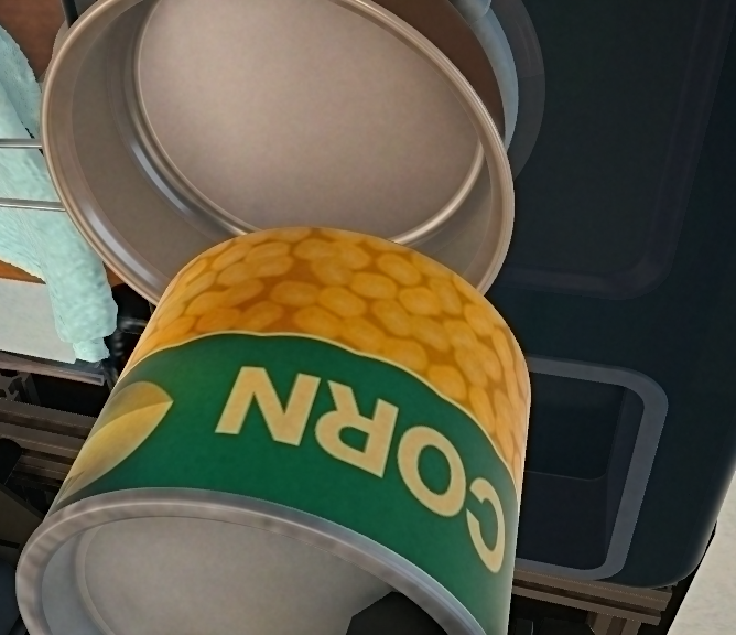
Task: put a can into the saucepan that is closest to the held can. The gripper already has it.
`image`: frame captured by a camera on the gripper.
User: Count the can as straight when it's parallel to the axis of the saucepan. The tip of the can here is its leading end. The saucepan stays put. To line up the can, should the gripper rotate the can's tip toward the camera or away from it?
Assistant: Rotate the tip 4° toward the camera.
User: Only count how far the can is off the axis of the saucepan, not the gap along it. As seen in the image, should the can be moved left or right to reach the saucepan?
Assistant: Left
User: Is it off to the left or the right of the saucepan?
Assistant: right
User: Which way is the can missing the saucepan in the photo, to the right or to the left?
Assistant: It's missing it to the right.
